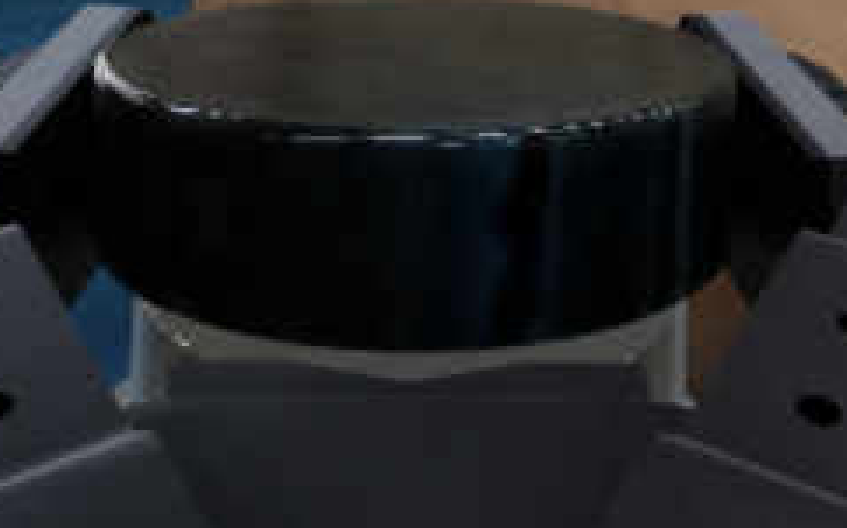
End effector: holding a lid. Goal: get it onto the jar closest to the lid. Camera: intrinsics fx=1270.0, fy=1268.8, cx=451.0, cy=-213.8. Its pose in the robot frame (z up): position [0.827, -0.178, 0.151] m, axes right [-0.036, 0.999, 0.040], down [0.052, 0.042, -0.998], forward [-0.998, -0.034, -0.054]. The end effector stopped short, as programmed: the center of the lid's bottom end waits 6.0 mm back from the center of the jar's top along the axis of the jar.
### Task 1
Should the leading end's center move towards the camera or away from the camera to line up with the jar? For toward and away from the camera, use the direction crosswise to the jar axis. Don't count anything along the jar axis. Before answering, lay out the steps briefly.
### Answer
Leading end at (414, 213), jar at (413, 256)
Gap along the axis ≈ 6.0 mm
Pushed straight on, it lands at (412, 269)
Its miss has a component of 13.5 px towards the camera
Scale that way ≈ 4.07 px/mm
Offset = 13.5 / 4.07 = 3.3 mm
Answer: away
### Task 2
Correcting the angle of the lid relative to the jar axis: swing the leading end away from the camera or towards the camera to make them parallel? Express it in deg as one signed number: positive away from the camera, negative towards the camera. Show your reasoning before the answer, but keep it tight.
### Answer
Leading end at (414, 213)
10 mm back along its center line: (416, 117)
If it were straight, that would be at (418, 118)
The difference has a component of 1.4 px away from the camera
At about 3.04 px/mm, that's 1.4 / 3.04 = 0.5 mm
Its top leans asin(0.5 / 10) = 3° that way, so its leading end points towards the camera
Answer: 3
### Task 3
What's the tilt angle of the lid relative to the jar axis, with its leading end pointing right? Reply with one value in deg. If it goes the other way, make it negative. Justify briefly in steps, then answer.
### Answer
Leading end at (414, 213)
10 mm back along its center line: (416, 117)
If it were straight, that would be at (418, 118)
The difference has a component of 2.2 px left
At about 9.65 px/mm, that's 2.2 / 9.65 = 0.2 mm
Its top leans asin(0.2 / 10) = 1° that way, so its leading end points right
Answer: 1
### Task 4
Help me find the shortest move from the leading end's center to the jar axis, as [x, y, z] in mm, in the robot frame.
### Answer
[-3.3, -0.1, 0.0]
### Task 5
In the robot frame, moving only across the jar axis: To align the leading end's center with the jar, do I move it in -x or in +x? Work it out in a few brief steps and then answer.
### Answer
Move right ≈ 0.1 mm, along [-0.05, 1.00, 0.00]
Move away from the camera ≈ 3.3 mm, along [-1.00, -0.05, 0.00]
x: 0.1 × -0.05 + 3.3 × -1.0 = -3.3 mm
Answer: -x
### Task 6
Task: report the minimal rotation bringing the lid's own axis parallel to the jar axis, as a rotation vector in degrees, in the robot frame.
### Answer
[-1, 3, 0]
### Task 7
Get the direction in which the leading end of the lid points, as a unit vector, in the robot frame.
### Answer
[0.05, 0.03, -1.00]
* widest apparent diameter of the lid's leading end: 640 px
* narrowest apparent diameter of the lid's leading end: 226 px
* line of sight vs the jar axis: 67°
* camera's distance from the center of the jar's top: 14.5 cm
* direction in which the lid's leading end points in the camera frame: [-0.02, 1.00, 0.01]
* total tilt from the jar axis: 3°
